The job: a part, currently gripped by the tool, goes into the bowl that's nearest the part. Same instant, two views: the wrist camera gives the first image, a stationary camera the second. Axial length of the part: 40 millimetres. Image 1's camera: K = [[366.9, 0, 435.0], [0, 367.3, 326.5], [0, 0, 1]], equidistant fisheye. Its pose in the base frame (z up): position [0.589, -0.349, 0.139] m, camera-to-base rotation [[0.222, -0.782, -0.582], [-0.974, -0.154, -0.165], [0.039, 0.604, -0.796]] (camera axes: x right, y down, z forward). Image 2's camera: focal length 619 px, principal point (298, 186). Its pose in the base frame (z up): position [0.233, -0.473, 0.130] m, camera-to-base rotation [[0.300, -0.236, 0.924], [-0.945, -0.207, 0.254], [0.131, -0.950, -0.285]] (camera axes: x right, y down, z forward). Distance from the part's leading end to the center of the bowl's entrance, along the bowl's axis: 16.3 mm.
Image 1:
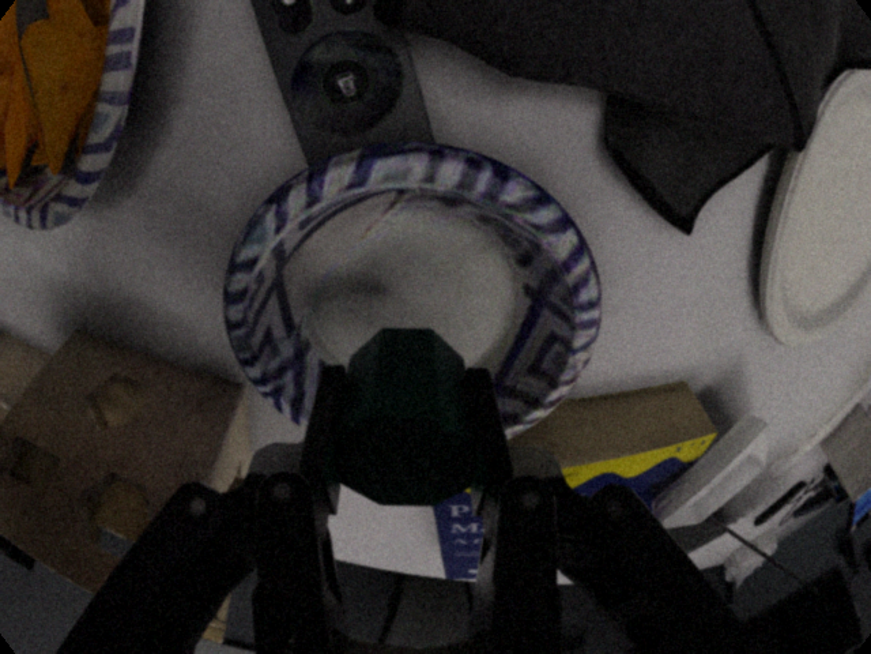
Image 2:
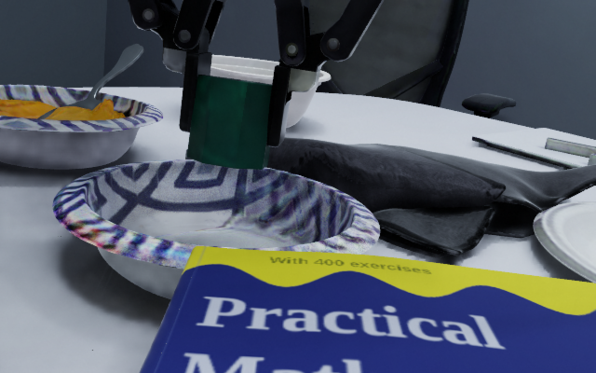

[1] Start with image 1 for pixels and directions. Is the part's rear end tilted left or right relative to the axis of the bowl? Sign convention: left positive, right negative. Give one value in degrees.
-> 0

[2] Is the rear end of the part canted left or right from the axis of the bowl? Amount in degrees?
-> 0°

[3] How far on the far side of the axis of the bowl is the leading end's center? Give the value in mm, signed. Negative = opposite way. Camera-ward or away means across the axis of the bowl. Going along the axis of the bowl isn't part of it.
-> -5.9

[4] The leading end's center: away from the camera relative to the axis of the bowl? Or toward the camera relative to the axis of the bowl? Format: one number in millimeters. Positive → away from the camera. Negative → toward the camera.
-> -5.9

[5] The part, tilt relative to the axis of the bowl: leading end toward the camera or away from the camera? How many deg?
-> 8° away

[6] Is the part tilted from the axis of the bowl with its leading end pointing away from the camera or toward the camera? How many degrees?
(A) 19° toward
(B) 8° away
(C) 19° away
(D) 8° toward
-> B
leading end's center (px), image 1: (406, 375)
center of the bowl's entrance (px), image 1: (410, 356)
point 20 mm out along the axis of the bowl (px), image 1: (409, 395)
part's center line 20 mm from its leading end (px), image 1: (405, 417)
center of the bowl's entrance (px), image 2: (223, 197)
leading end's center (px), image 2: (227, 162)
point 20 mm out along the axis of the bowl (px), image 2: (227, 157)
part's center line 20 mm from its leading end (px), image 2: (233, 121)
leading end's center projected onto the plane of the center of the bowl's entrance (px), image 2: (224, 193)
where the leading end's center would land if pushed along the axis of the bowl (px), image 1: (407, 344)
